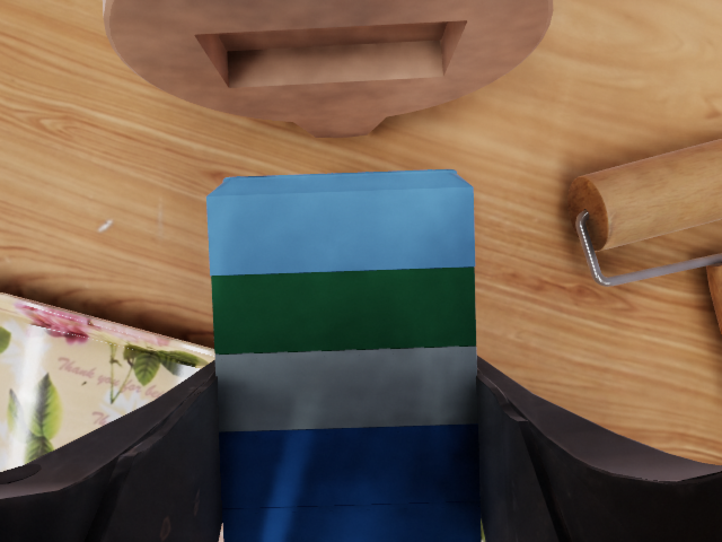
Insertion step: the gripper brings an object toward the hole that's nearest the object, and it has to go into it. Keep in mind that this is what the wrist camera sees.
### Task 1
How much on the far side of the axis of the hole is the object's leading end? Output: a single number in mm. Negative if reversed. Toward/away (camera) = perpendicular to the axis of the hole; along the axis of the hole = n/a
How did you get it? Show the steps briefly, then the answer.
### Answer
Leading end at (341, 180), hole at (334, 58)
Gap along the axis ≈ 33.3 mm
Pushed straight in, it lands at (334, 58)
Its miss has a component of 0.1 px farther from the camera
Scale that way ≈ 1.63 px/mm
Offset = 0.1 / 1.63 = 0.1 mm
So: 0.1

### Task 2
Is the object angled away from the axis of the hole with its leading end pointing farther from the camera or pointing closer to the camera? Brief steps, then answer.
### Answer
Leading end at (341, 180)
50 mm back along its center line: (348, 363)
If it were straight, that would be at (352, 365)
The difference has a component of 1.9 px farther from the camera
At about 0.61 px/mm, that's 1.9 / 0.61 = 3.1 mm
Its back end leans asin(3.1 / 50) = 4° that way, so its leading end points closer to the camera
So: Closer

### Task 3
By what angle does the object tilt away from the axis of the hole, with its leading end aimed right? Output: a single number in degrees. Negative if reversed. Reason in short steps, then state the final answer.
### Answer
Leading end at (341, 180)
50 mm back along its center line: (348, 363)
If it were straight, that would be at (352, 365)
The difference has a component of 3.9 px left
At about 3.68 px/mm, that's 3.9 / 3.68 = 1.1 mm
Its back end leans asin(1.1 / 50) = 1° that way, so its leading end points right
So: 1

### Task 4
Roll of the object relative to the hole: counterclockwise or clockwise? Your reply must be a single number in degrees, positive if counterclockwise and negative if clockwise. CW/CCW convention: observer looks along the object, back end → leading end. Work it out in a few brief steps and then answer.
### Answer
Across its leading end, its midline runs from (231, 184) to (452, 176)
Matched to the hole, that would run from (231, 183) to (451, 176)
So it's rolled about 1° counterclockwise
So: 1

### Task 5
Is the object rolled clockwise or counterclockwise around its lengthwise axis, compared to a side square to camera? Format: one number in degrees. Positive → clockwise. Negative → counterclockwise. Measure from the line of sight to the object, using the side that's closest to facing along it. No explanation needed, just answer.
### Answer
-2
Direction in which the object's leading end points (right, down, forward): [-0.03, -1.00, -0.04]
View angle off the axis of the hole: 66 degrees
